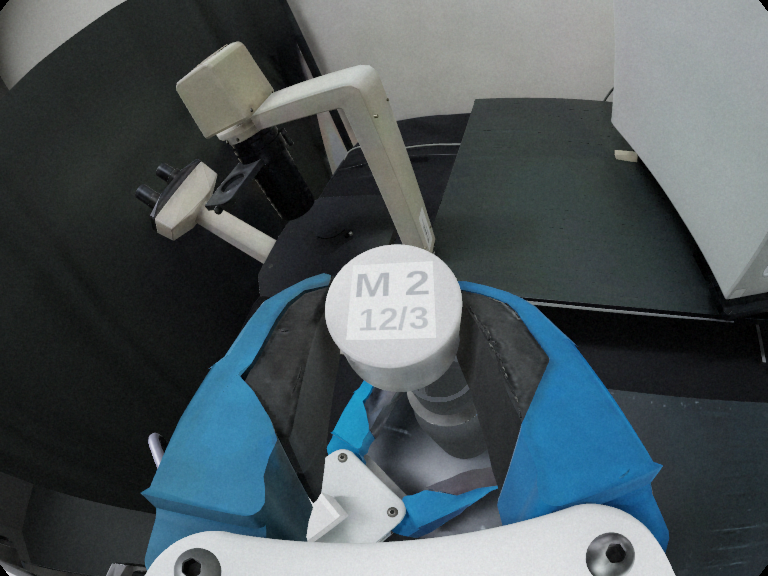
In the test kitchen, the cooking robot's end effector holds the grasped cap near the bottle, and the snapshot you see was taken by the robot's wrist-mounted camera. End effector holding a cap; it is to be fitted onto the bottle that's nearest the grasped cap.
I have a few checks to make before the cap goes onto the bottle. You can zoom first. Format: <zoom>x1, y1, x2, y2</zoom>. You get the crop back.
<zoom>280, 230, 510, 460</zoom>
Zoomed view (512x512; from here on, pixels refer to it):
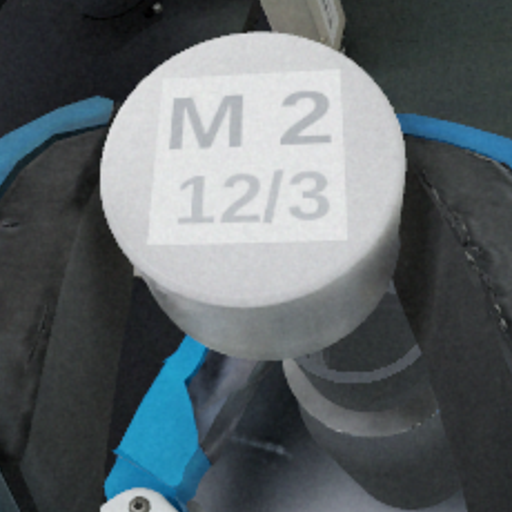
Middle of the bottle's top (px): (358, 300)
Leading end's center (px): (269, 232)
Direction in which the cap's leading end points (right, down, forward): [0.15, 0.50, 0.86]
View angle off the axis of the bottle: 24 deg
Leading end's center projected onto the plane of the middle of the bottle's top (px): (315, 315)
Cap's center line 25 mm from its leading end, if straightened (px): (221, 144)
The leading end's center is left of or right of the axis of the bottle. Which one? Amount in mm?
Left, 9.2 mm
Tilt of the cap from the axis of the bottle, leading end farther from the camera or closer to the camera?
Farther
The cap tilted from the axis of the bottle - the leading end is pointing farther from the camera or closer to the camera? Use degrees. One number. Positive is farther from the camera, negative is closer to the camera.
9
